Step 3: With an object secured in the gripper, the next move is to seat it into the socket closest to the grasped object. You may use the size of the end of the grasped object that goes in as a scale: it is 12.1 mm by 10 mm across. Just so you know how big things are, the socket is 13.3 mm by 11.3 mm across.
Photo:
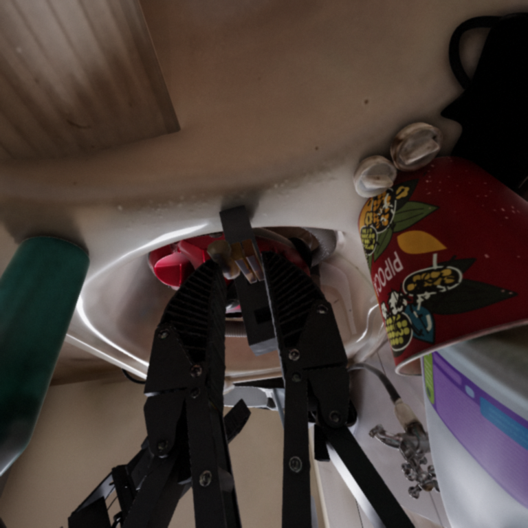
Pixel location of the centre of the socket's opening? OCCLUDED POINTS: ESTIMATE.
(253, 277)

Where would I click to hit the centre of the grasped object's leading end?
(256, 275)

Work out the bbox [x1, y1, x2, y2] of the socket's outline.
[244, 269, 262, 285]

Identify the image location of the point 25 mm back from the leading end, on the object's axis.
(251, 265)

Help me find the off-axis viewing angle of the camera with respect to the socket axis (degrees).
34

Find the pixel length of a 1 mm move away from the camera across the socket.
1.0

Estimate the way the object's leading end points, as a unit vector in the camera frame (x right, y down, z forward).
[0.11, 0.31, 0.94]

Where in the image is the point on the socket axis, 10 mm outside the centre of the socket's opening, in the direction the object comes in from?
(250, 270)

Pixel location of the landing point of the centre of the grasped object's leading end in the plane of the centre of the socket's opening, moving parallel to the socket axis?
(260, 286)

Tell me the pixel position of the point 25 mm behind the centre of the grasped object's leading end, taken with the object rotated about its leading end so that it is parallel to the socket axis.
(249, 255)

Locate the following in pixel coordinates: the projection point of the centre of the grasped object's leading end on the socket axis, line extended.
(249, 266)

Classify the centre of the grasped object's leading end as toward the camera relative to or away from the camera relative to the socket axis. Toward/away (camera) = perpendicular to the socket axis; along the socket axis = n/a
toward

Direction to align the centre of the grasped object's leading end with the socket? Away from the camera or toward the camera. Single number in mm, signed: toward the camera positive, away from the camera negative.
-10.4

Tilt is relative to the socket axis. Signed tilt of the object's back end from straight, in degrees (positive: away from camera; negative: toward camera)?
-17°

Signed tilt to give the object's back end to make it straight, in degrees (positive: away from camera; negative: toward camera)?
+17°

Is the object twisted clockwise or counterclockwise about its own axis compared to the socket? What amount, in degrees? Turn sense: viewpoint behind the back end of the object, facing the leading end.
2 deg clockwise
